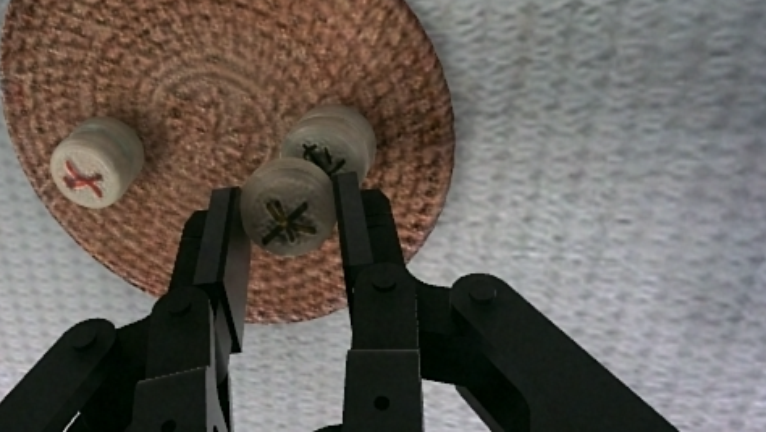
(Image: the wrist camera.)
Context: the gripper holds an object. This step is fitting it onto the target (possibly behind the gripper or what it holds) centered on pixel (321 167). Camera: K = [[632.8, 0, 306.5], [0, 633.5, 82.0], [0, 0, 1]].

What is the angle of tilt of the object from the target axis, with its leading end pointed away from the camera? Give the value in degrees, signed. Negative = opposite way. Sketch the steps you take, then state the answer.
If it were straight, the object would be seen about 37° from end-on
It's seen about 22° from end-on
Its rear end leans 37 - 22 = 15° toward the camera, so its leading end points away from the camera
Final answer: 15
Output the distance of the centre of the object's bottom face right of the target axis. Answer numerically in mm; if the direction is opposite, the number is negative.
-4.7
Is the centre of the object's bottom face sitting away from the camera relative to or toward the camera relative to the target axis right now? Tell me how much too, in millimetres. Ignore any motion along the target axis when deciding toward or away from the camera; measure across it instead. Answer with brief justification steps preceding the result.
Leading end at [289, 200], target at [321, 167]
Gap along the axis ≈ 14.2 mm
Pushed straight on, it lands at [301, 173]
Its miss has a component of 13.3 px away from the camera
Scale that way ≈ 2.88 px/mm
Offset = 13.3 / 2.88 = 4.6 mm
Final answer: away, 4.6 mm
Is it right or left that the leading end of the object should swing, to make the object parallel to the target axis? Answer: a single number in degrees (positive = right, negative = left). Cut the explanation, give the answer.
7
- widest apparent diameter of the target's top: 88 px
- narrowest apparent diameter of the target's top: 73 px
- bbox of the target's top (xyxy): [278, 128, 363, 204]
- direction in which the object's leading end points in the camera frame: [0.01, -0.20, 0.98]
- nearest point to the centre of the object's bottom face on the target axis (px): [310, 194]
